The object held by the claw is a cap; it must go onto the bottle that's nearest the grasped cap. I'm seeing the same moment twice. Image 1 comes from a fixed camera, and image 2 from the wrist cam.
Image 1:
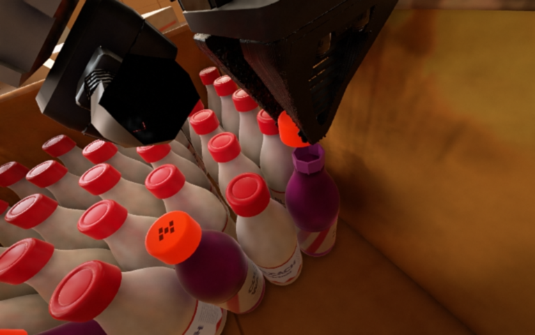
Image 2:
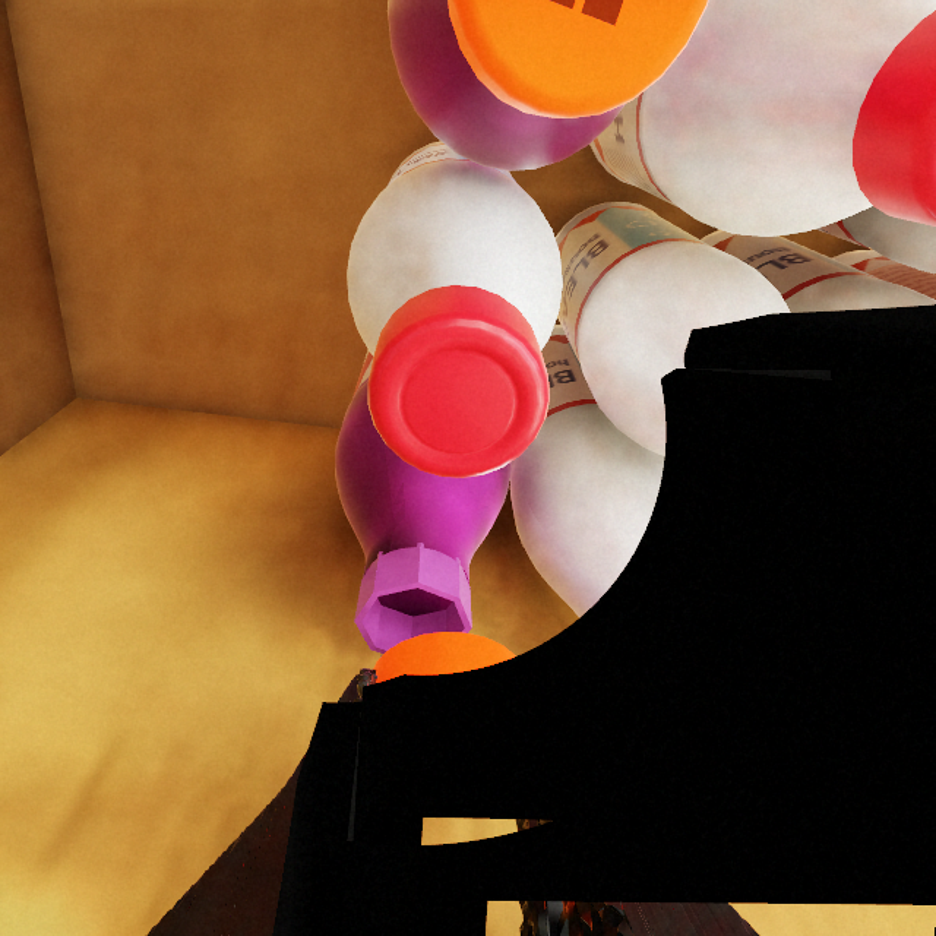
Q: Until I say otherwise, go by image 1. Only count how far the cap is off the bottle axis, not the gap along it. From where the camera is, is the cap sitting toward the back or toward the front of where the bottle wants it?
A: back
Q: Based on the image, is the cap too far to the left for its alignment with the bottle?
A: Yes
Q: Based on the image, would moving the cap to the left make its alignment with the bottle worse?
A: Yes
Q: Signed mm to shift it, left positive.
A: -4 mm
